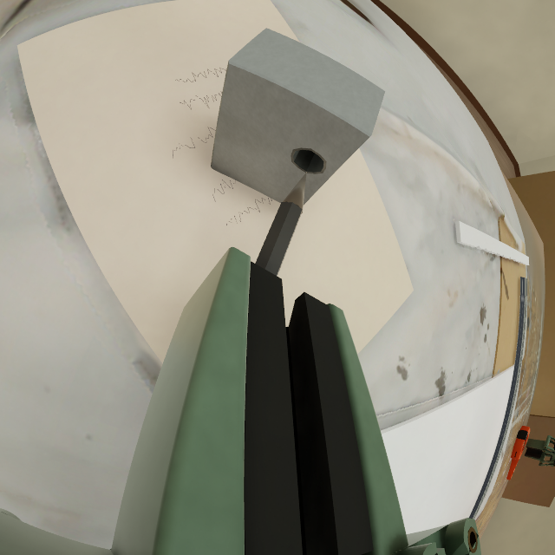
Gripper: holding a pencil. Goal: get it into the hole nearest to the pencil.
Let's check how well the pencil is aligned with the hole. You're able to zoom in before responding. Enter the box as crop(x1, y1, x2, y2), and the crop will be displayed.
crop(220, 150, 360, 290)
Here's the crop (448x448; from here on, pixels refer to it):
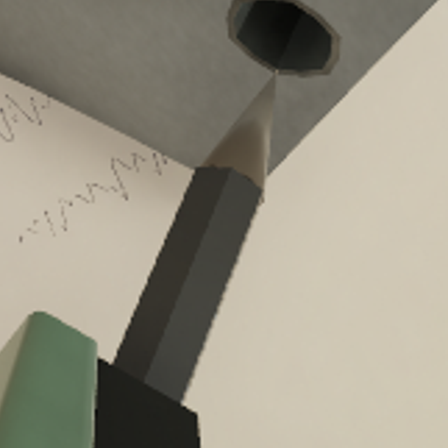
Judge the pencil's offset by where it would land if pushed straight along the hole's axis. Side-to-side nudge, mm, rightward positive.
-0.9 mm
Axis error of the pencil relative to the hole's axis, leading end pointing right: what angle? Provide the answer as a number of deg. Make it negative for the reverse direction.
-2.0
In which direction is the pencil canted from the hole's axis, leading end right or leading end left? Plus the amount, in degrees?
Left, 2.0°
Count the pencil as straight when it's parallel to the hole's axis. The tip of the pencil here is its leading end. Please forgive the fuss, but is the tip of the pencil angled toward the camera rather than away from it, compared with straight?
No
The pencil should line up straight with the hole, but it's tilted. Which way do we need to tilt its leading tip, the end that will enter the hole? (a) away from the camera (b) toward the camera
b
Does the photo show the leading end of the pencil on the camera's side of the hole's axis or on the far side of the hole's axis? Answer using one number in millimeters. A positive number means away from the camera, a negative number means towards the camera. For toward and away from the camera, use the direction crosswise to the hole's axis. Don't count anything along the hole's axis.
1.6
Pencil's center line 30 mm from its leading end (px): (169, 333)
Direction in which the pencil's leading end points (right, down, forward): [0.34, -0.89, 0.31]
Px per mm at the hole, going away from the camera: 6.2
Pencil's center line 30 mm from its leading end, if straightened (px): (154, 334)
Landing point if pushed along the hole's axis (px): (287, 49)
